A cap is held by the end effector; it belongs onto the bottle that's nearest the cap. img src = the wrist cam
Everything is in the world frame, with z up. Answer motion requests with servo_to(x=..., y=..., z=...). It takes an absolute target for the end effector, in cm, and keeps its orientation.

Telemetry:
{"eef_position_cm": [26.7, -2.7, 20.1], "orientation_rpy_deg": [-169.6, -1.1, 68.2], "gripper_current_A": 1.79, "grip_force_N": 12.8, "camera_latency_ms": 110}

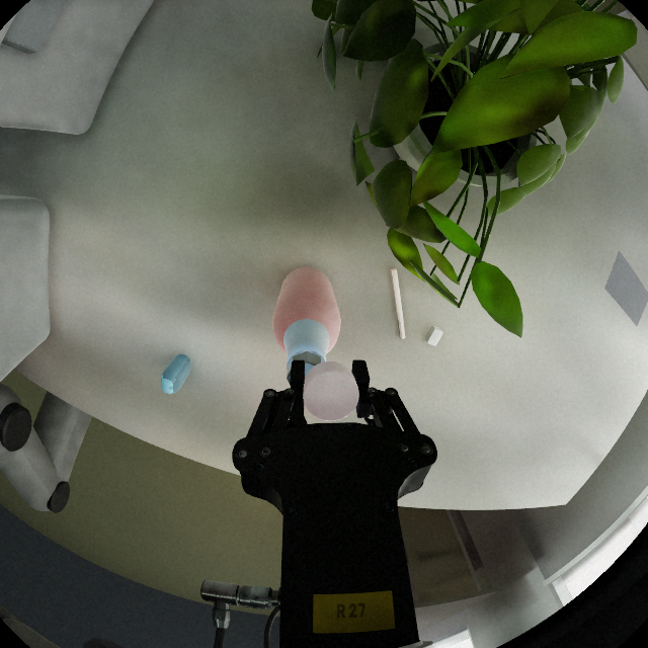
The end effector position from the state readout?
[26.7, -2.7, 20.1]
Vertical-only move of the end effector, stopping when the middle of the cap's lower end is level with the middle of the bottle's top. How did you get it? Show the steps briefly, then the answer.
Now at [26.7, -2.7, 20.1]
Move by [0.0, 0.0, -1.2]
x: 26.7 + 0.0 = 26.7
y: -2.7 + 0.0 = -2.7
z: 20.1 - 1.2 = 18.9
Answer: servo_to(x=26.7, y=-2.7, z=18.9)
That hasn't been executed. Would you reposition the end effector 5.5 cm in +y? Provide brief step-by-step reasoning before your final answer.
Now at [26.7, -2.7, 20.1]
Move by [0.0, 5.5, 0.0]
x: 26.7 + 0.0 = 26.7
y: -2.7 + 5.5 = 2.8
z: 20.1 + 0.0 = 20.1
Answer: servo_to(x=26.7, y=2.8, z=20.1)
